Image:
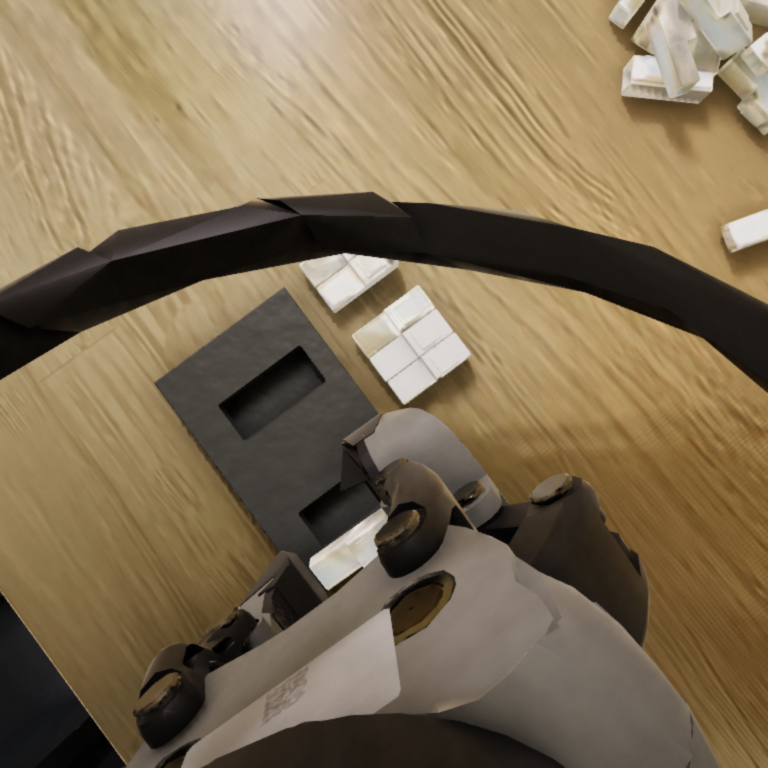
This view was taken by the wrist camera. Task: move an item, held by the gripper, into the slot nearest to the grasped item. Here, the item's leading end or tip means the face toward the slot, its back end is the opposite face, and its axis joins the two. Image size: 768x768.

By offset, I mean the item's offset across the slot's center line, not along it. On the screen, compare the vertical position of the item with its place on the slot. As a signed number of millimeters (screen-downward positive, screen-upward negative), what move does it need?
-11.5 mm

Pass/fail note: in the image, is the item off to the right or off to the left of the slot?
Off to the right

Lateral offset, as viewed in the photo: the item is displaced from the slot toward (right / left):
Right

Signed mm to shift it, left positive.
1.1 mm

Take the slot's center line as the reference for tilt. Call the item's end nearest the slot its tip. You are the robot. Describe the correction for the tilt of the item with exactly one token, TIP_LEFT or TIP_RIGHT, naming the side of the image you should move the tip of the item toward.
TIP_RIGHT

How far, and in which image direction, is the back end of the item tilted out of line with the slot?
3° to the right

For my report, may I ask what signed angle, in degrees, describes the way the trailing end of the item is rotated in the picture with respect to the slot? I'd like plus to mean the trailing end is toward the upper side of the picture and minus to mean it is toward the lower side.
-10°

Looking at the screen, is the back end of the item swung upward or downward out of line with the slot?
downward
